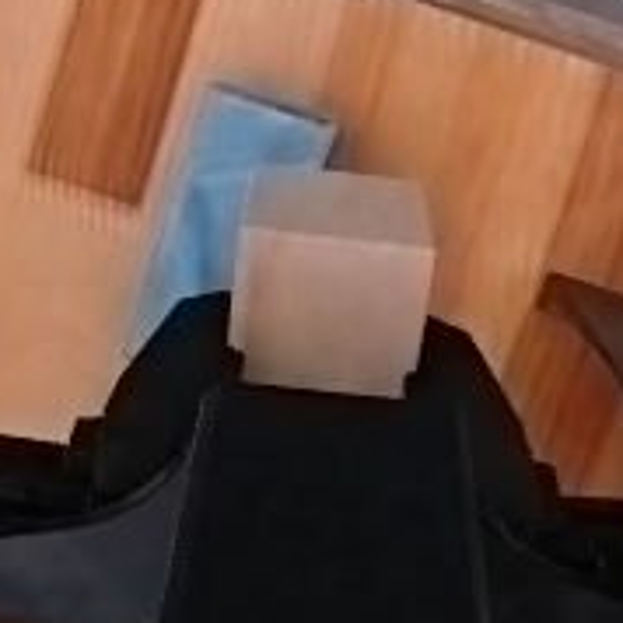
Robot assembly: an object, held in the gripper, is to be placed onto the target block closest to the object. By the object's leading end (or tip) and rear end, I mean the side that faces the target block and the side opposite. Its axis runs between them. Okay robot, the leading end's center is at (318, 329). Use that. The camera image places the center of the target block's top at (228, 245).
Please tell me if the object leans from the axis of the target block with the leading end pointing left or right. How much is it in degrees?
Left, 1 degree
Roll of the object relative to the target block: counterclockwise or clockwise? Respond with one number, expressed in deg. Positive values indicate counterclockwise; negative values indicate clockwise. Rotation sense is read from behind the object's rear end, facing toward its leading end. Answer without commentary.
11
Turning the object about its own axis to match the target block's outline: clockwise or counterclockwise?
Clockwise
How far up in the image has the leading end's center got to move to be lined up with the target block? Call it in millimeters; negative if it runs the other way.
10.4
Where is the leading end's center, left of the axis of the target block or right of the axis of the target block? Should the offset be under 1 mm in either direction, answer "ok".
Right
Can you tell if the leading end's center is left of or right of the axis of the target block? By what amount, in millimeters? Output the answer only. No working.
Right, 19.3 mm
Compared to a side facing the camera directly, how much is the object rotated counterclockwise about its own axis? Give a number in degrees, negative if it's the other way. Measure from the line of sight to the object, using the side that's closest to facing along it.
-4
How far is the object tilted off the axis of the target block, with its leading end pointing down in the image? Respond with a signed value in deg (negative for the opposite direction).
-15
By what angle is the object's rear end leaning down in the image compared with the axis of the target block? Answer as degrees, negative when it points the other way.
15
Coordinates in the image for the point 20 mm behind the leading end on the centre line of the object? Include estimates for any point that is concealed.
(314, 387)
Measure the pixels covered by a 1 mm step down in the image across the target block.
4.9
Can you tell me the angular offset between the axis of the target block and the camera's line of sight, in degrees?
11 degrees
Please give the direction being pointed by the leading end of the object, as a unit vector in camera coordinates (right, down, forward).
[0.11, -0.33, 0.94]
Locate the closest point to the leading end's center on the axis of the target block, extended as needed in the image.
(210, 269)
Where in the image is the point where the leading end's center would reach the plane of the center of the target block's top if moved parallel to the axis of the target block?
(324, 297)
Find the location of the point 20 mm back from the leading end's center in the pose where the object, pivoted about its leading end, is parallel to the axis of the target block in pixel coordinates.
(313, 357)
